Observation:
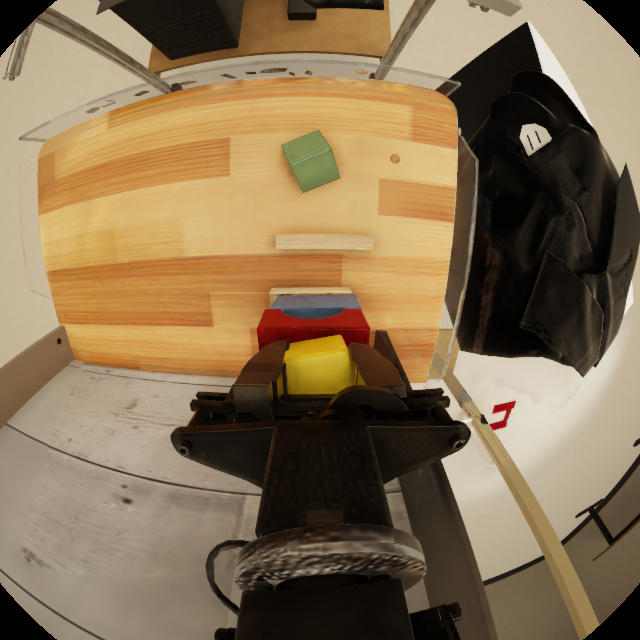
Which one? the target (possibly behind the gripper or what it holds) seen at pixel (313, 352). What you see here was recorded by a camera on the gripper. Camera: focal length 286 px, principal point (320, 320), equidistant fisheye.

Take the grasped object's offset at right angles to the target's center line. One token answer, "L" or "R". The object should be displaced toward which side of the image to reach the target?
L
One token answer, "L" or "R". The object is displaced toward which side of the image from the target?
R
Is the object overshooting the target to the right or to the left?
right
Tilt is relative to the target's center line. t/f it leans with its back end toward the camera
true
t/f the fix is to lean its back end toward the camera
false
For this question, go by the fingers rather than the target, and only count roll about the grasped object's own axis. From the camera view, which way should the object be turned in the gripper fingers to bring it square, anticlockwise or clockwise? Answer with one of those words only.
clockwise
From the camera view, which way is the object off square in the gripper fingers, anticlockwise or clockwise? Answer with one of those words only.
anticlockwise
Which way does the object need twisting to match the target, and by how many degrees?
Clockwise, 9°
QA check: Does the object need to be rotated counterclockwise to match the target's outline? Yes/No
No
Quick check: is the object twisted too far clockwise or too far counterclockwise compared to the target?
counterclockwise
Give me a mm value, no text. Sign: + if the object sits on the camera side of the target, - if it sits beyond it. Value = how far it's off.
-3.9
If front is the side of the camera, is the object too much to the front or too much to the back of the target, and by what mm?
Too much to the back, 3.9 mm.
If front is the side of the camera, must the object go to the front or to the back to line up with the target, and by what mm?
To the front, 3.9 mm.
